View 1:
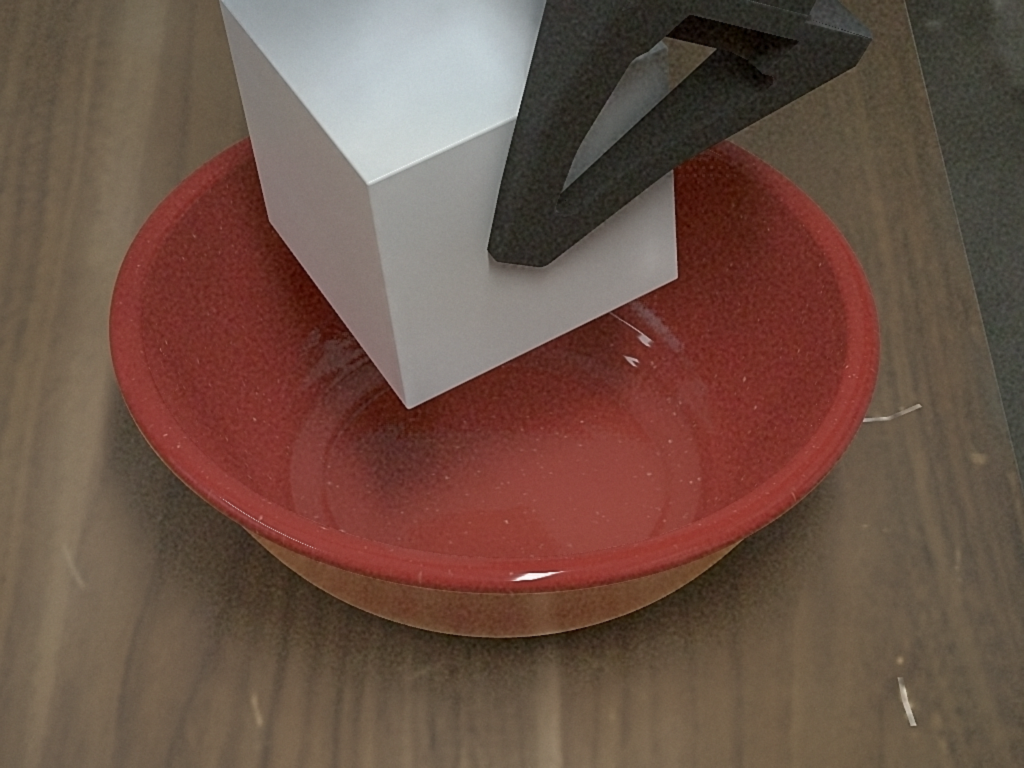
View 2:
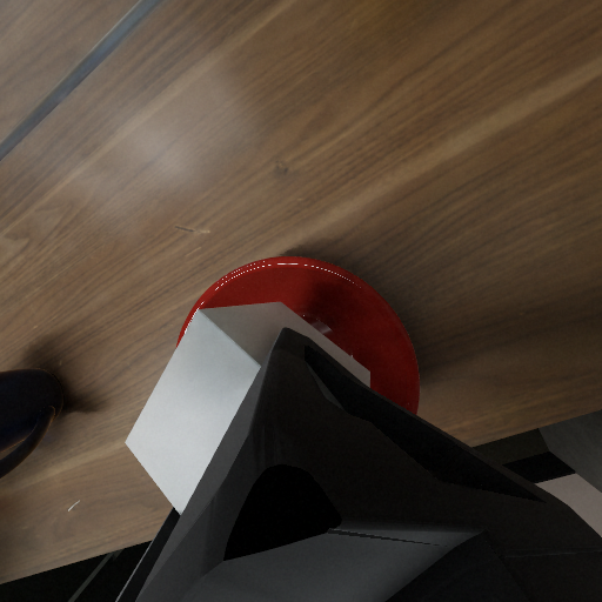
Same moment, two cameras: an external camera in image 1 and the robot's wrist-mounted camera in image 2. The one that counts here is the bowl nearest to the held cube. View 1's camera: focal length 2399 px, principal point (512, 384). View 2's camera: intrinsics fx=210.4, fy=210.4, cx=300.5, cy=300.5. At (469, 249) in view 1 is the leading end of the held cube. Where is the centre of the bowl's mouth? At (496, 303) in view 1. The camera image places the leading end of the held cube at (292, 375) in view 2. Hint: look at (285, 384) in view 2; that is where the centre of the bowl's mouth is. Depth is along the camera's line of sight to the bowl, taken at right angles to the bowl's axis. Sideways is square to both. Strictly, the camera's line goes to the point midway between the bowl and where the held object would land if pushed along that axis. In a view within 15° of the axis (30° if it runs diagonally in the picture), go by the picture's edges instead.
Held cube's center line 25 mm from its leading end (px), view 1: (458, 166)
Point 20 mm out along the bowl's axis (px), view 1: (496, 231)
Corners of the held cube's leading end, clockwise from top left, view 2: (280, 301), (370, 371), (304, 450), (230, 378)
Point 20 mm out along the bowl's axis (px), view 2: (276, 400)
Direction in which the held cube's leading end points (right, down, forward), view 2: [0.32, -0.04, 0.95]
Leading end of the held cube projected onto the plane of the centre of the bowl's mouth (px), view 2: (294, 371)
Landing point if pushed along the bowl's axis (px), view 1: (469, 274)

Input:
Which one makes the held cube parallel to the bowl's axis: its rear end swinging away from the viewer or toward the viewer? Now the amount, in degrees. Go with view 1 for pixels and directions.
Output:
7° away

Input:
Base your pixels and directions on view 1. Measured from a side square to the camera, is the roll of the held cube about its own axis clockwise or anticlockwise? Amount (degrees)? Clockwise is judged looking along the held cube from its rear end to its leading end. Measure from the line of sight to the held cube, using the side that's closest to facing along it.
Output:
24° anticlockwise

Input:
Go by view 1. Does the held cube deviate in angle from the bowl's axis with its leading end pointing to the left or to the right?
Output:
Right

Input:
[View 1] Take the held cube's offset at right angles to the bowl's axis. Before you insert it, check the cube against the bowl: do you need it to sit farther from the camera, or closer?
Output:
Closer

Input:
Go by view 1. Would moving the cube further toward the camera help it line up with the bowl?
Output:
Yes

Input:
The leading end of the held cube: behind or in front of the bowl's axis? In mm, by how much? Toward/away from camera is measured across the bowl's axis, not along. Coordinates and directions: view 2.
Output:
11.4 mm in front
